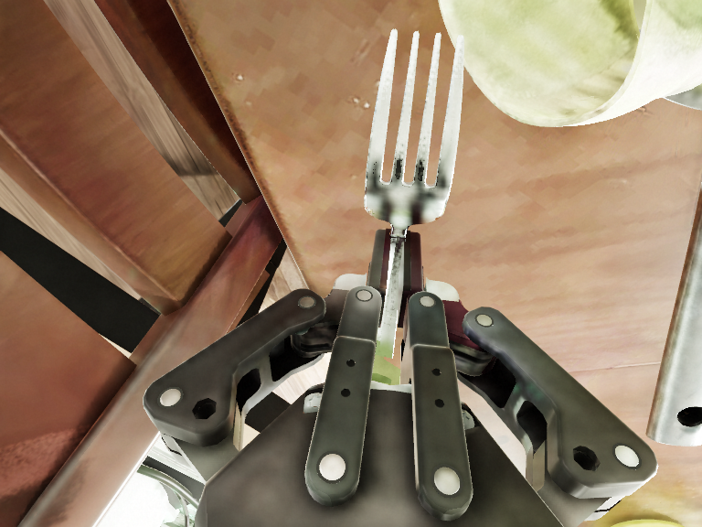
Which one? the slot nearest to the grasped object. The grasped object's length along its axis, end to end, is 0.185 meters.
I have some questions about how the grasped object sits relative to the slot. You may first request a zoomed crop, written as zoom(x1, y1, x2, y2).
zoom(270, 260, 440, 430)
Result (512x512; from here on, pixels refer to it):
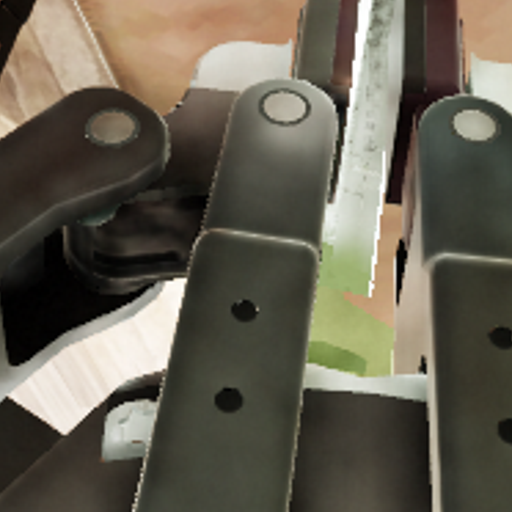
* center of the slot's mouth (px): (317, 353)
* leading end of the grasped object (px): (327, 286)
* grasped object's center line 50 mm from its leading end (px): (345, 165)
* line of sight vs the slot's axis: 37 degrees
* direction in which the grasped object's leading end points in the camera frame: [-0.01, 0.60, 0.80]
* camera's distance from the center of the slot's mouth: 27.4 cm
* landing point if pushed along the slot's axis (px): (318, 353)
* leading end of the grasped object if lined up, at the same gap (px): (326, 286)
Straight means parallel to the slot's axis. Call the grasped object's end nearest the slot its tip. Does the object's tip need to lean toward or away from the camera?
It needs to lean toward the camera.
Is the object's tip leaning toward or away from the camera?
It's leaning away from the camera.
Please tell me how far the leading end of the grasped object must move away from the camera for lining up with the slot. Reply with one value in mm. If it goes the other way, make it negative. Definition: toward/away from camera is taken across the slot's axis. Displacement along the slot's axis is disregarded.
0
